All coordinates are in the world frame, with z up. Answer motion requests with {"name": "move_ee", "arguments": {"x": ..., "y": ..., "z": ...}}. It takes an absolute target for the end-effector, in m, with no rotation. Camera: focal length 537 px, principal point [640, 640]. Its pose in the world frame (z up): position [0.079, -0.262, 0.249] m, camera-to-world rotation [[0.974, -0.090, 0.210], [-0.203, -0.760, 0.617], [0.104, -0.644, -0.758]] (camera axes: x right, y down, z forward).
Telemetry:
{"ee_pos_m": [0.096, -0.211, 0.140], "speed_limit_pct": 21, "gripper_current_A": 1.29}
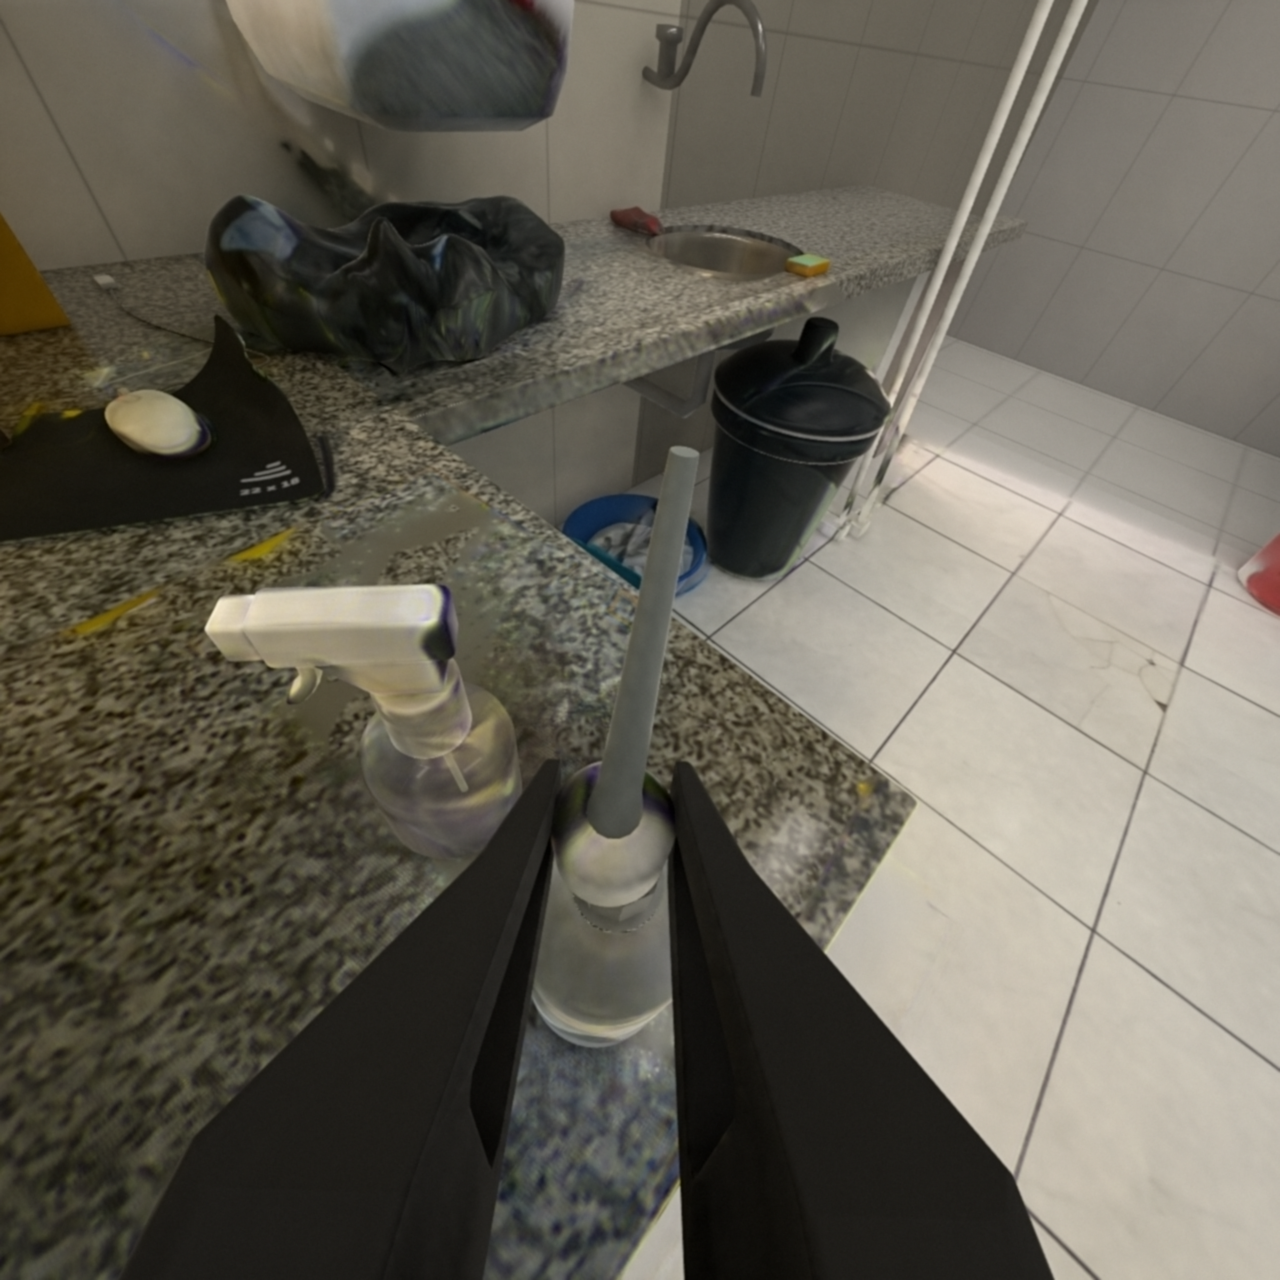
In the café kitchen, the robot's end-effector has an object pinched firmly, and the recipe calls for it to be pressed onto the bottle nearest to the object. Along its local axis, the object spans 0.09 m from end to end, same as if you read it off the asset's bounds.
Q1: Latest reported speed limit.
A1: 21%
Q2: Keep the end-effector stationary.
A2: {"name": "move_ee", "arguments": {"x": 0.096, "y": -0.211, "z": 0.140}}
